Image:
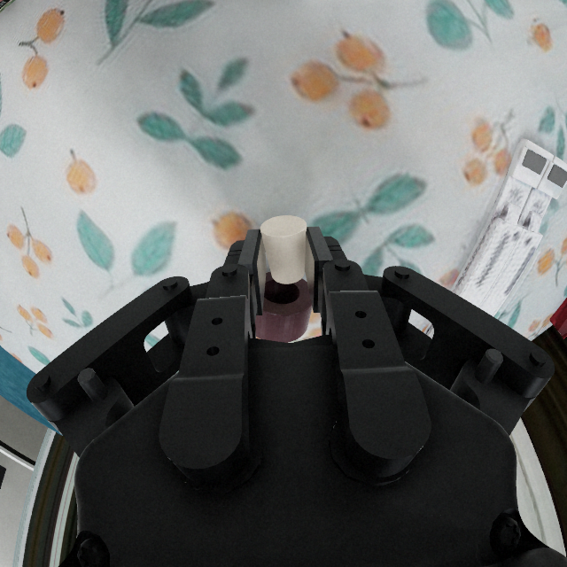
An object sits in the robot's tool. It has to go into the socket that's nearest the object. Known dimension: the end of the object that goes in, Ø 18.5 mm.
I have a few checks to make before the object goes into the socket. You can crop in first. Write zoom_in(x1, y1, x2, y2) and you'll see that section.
zoom_in(210, 210, 350, 350)
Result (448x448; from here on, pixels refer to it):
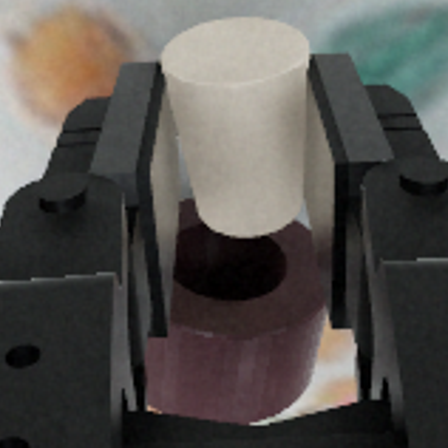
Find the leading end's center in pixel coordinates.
[249, 205]
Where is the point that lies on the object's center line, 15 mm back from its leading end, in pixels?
[241, 121]
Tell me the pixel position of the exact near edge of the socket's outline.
[220, 300]
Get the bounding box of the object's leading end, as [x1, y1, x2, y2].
[197, 174, 302, 239]
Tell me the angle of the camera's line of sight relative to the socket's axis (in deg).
51.4
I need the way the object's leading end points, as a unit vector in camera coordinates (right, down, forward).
[0.09, 0.77, 0.64]
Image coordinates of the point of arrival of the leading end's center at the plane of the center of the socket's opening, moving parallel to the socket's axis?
[242, 256]
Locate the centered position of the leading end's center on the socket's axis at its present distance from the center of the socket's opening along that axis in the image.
[232, 207]
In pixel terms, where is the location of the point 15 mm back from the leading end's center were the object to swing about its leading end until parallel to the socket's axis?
[261, 119]
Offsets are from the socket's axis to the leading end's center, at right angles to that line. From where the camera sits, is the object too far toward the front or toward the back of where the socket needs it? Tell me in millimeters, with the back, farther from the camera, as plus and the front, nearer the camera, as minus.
+1 mm
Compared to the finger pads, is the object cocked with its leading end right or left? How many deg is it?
2.7° right
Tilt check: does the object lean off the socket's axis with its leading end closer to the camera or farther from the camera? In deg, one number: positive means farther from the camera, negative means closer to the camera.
3.5
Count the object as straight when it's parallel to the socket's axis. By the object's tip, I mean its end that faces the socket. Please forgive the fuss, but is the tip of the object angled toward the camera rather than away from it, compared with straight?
No
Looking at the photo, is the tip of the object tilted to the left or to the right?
To the right.
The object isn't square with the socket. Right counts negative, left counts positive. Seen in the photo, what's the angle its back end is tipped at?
10.8°
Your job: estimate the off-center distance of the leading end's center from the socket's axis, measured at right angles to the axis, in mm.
3
